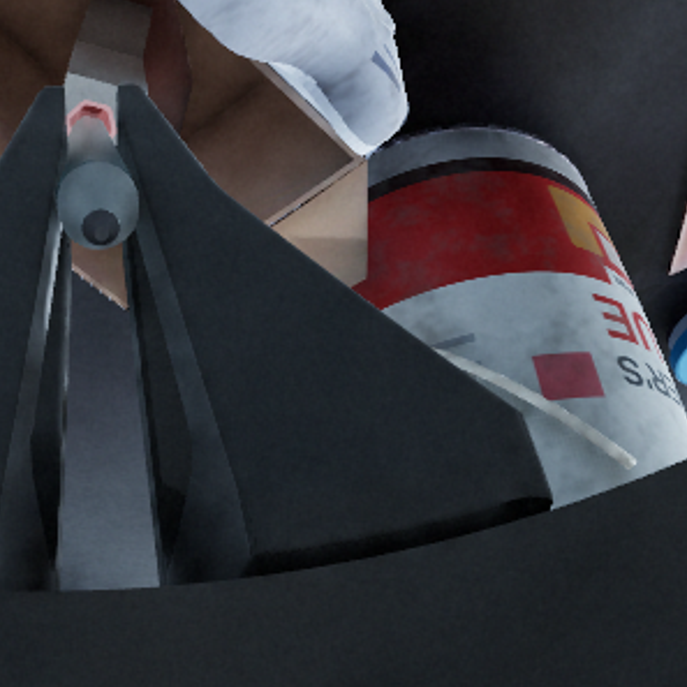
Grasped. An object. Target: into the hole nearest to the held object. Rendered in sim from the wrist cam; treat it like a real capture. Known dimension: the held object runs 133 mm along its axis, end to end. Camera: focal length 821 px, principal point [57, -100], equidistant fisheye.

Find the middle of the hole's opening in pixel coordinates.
[90, 125]
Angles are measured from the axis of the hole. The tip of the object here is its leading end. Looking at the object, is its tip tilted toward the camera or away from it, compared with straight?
away
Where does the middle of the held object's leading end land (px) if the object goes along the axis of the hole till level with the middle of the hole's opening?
[90, 116]
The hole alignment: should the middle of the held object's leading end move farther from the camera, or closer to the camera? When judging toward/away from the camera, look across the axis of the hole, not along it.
farther
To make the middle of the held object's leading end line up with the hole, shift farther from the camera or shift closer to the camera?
farther
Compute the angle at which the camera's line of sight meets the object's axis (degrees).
4°
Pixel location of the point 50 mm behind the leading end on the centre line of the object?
[91, 150]
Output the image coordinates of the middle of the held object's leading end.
[88, 133]
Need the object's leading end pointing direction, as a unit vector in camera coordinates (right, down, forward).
[0.03, 0.22, 0.98]
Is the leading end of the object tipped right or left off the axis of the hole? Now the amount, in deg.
left, 1°
